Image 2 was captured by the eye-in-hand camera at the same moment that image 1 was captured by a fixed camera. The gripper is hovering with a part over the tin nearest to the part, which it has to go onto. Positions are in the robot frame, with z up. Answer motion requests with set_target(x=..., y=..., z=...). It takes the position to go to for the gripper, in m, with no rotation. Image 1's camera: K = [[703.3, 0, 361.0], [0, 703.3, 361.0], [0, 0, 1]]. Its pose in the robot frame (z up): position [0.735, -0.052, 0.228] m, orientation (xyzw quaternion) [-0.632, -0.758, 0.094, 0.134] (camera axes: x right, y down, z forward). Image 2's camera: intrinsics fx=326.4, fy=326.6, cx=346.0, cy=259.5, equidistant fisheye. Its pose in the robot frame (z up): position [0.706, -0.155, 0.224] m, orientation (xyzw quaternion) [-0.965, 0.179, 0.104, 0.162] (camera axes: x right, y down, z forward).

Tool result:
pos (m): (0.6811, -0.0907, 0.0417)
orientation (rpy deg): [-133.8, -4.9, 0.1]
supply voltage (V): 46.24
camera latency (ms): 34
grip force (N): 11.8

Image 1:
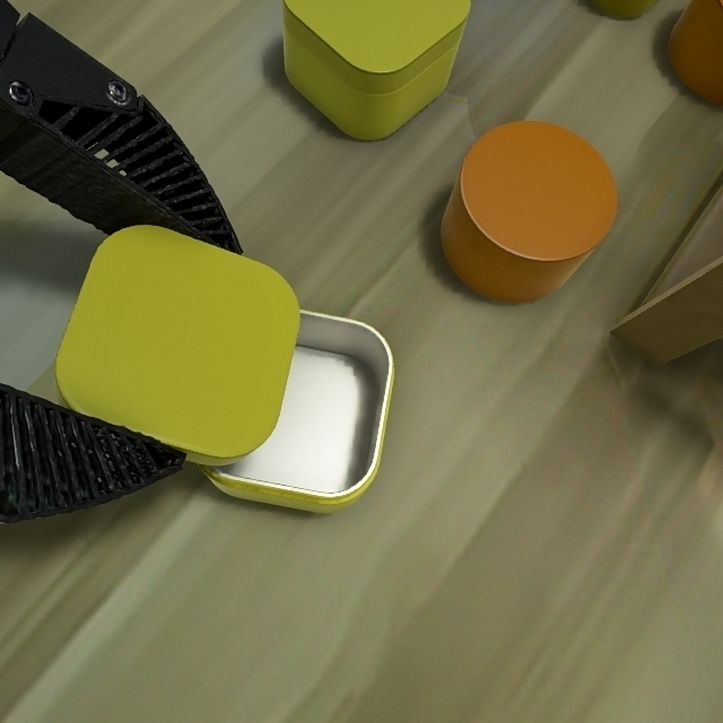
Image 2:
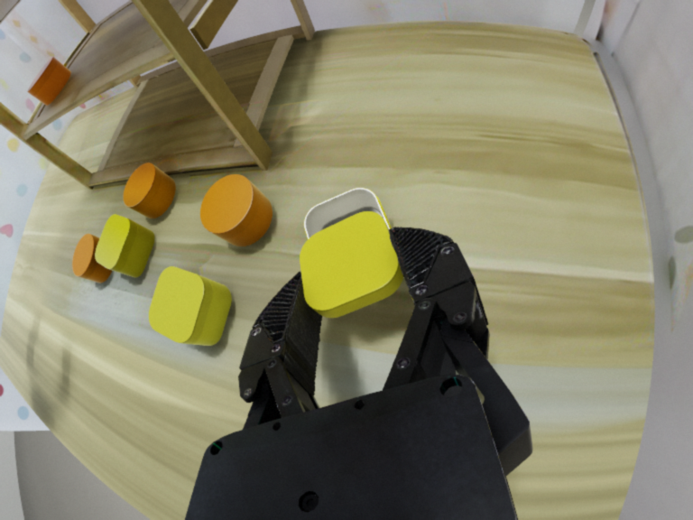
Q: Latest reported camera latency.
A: 34 ms
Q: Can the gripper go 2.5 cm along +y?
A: set_target(x=0.6811, y=-0.0657, z=0.0417)
